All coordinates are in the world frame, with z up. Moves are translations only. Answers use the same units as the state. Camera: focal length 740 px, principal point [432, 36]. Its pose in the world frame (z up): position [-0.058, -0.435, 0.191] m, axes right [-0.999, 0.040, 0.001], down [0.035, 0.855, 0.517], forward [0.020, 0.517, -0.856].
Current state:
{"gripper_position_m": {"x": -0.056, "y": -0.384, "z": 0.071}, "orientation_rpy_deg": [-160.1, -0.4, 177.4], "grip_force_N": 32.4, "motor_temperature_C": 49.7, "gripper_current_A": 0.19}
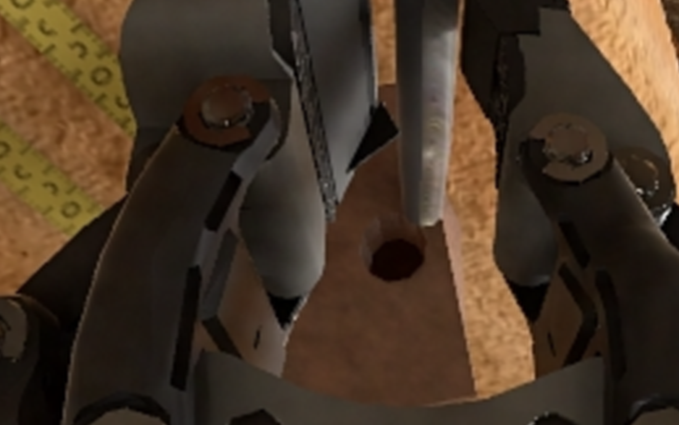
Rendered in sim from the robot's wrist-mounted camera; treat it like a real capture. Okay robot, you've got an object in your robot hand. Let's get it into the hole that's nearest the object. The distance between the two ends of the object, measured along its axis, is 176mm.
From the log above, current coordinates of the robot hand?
{"x": -0.056, "y": -0.384, "z": 0.071}
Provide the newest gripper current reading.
0.19 A
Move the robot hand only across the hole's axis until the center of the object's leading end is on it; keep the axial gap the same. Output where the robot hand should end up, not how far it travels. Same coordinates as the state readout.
{"x": -0.049, "y": -0.380, "z": 0.078}
